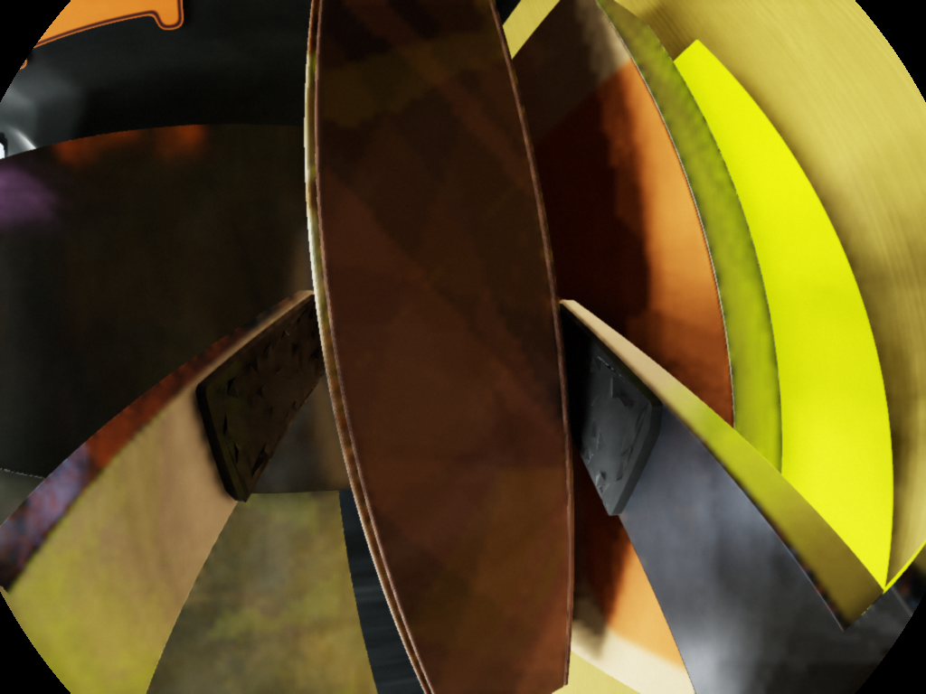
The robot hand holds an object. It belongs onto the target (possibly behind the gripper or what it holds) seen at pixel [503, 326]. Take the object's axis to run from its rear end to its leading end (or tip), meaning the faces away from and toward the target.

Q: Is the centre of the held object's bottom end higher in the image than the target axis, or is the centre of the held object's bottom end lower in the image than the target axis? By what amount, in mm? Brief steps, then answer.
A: Leading end at (419, 262), target at (503, 326)
Gap along the axis ≈ 30.0 mm
Pushed straight on, it lands at (486, 269)
Its miss has a component of 54.8 px toward the top of the picture
Scale that way ≈ 2.47 px/mm
Offset = 54.8 / 2.47 = 22.2 mm
=> Higher, 22.2 mm

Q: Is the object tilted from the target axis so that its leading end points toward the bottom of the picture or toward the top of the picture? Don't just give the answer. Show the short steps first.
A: Leading end at (419, 262)
30 mm back along its center line: (342, 270)
If it were straight, that would be at (342, 256)
The difference has a component of 14.2 px toward the bottom of the picture
At about 2.67 px/mm, that's 14.2 / 2.67 = 5.3 mm
Its rear end leans asin(5.3 / 30) = 10° that way, so its leading end points toward the top of the picture
=> Up

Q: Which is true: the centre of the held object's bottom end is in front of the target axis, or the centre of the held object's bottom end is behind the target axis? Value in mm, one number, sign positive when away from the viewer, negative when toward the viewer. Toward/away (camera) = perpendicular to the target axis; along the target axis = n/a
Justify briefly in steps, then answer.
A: Leading end at (419, 262), target at (503, 326)
Gap along the axis ≈ 30.0 mm
Pushed straight on, it lands at (486, 269)
Its miss has a component of 21.6 px away from the viewer
Scale that way ≈ 1.22 px/mm
Offset = 21.6 / 1.22 = 17.7 mm
=> 17.7

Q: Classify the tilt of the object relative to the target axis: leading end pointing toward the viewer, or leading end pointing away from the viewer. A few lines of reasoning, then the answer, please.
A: If it were straight, the object would be seen about 73° from end-on
It's seen about 74° from end-on
Its rear end leans 74 - 73 = 1° away from the viewer, so its leading end points toward the viewer
=> Toward

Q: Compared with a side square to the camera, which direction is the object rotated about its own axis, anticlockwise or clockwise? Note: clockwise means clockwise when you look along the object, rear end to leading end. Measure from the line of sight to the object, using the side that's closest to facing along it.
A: Anticlockwise

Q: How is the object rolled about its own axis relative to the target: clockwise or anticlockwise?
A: Clockwise

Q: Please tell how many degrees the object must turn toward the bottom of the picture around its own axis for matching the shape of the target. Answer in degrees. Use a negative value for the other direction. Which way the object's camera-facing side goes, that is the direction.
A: -11
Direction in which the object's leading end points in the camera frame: [0.92, -0.16, 0.36]
